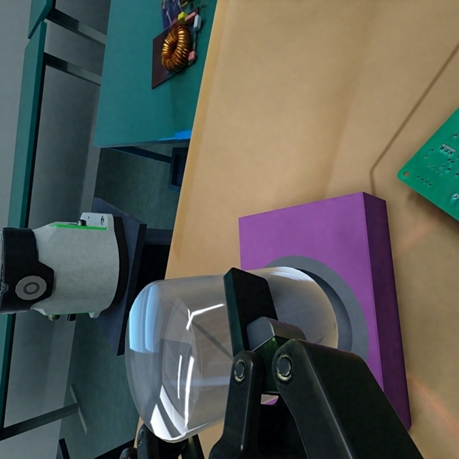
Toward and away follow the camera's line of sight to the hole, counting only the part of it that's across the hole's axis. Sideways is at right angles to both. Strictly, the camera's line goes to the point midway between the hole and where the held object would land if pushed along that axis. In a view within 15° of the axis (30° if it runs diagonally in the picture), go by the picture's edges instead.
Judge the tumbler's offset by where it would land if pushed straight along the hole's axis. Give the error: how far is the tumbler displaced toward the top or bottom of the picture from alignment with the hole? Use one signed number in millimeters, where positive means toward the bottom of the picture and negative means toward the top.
-3 mm
